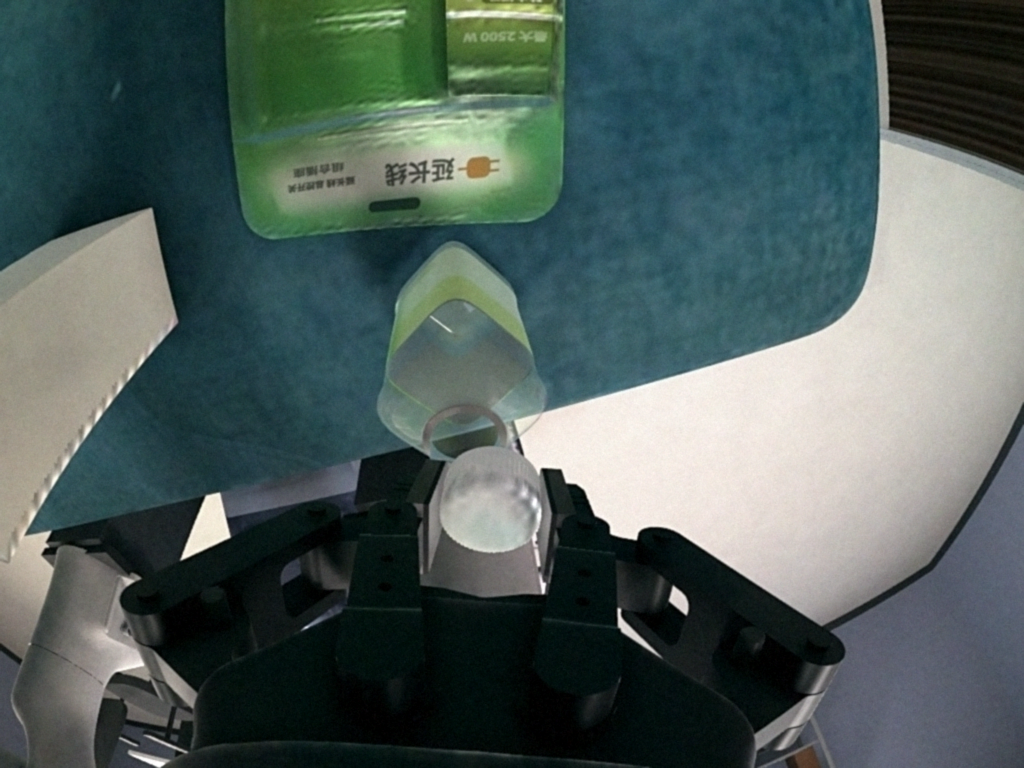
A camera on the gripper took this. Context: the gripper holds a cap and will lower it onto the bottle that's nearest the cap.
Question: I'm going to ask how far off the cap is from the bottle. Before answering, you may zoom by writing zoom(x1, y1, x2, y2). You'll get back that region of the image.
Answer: zoom(400, 370, 600, 570)
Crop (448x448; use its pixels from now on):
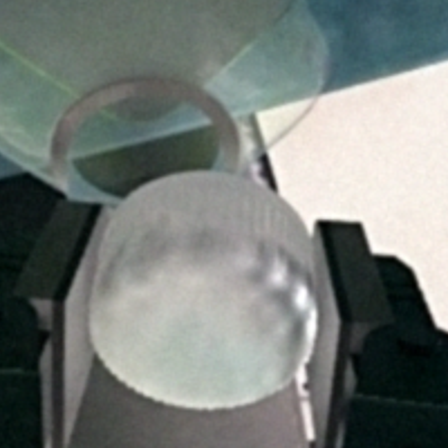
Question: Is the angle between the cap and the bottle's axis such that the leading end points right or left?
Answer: Right
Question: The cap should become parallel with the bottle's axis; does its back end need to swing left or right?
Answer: Right
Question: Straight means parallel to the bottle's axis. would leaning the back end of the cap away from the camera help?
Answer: yes
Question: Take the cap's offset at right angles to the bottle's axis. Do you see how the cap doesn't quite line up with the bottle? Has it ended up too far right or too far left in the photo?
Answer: It's ended up too far right.
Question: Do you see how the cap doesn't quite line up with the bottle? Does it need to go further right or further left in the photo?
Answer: It needs to go further left.
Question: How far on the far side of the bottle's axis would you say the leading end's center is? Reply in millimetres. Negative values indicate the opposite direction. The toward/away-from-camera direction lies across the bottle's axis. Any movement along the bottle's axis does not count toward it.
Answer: 1
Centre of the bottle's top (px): (145, 157)
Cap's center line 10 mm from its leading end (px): (204, 300)
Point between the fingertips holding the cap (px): (204, 288)
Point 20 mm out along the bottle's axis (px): (152, 242)
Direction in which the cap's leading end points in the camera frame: [0.02, -0.45, 0.89]
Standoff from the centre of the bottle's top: 23 mm
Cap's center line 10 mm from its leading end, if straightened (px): (214, 306)
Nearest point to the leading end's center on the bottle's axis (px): (153, 259)
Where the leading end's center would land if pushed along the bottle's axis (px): (194, 155)
